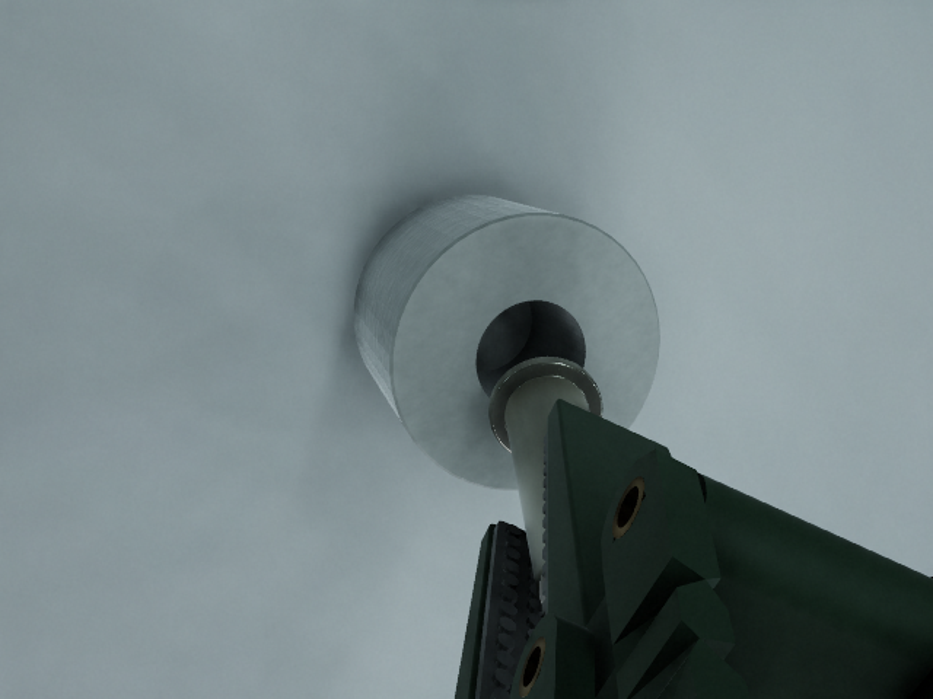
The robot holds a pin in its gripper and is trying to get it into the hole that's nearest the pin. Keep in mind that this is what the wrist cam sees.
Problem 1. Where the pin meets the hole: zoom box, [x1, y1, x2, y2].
[380, 180, 720, 520]
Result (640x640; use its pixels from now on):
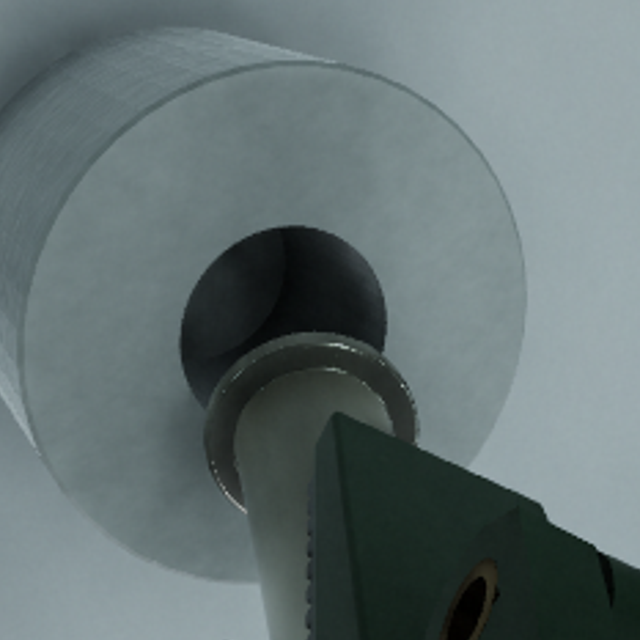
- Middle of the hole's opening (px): [285, 334]
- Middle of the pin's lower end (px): [309, 427]
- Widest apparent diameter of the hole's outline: 221 px
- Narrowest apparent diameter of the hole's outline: 198 px
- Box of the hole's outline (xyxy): [180, 226, 386, 439]
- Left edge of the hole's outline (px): [179, 343]
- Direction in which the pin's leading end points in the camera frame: [-0.04, -0.39, 0.92]
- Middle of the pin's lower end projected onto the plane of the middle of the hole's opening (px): [276, 400]
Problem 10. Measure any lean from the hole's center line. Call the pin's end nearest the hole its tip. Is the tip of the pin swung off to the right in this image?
Yes.
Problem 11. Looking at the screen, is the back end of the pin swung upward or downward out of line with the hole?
downward
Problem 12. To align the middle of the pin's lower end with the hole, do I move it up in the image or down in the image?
Up
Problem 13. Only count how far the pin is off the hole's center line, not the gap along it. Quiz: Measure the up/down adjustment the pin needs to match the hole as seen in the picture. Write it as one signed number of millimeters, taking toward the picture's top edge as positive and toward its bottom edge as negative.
+9.0 mm
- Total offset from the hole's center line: 9.1 mm
